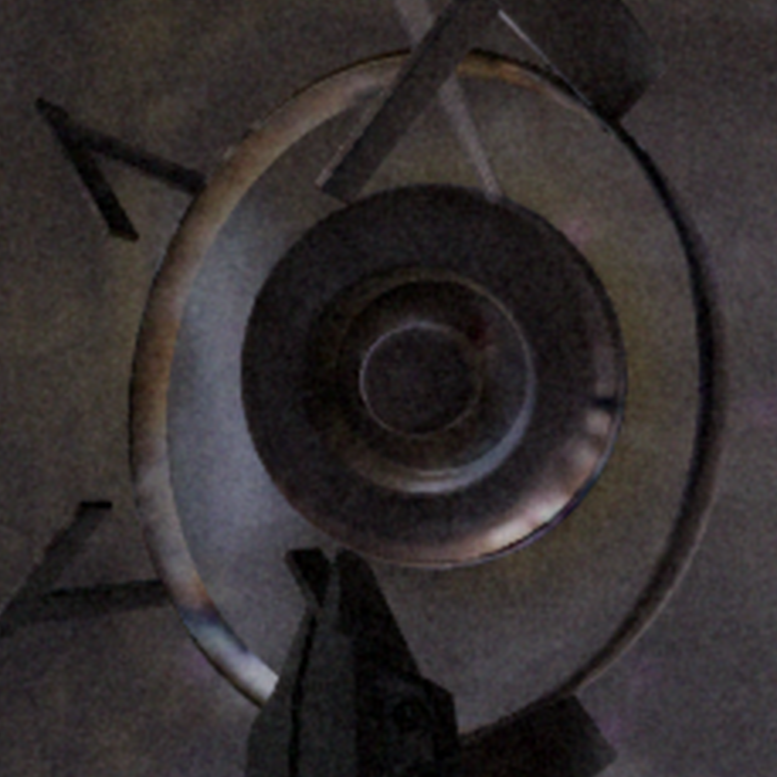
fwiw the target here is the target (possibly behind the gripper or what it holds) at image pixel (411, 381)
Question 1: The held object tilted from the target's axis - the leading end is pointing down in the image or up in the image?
Down
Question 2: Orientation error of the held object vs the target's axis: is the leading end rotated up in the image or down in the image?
Down
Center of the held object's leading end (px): (363, 396)
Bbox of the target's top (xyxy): [271, 226, 573, 530]
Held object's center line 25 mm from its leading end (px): (307, 387)
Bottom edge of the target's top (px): (408, 530)
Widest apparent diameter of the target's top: 305 px
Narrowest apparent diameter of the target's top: 299 px
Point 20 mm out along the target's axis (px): (398, 386)
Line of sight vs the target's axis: 13°
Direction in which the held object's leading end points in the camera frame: [0.68, 0.09, 0.73]
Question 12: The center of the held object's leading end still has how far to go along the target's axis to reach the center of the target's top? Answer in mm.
Hard to tell when looking along the axis: probably 50 to 79 mm. A side view would settle it.
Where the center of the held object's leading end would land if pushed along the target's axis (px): (411, 379)
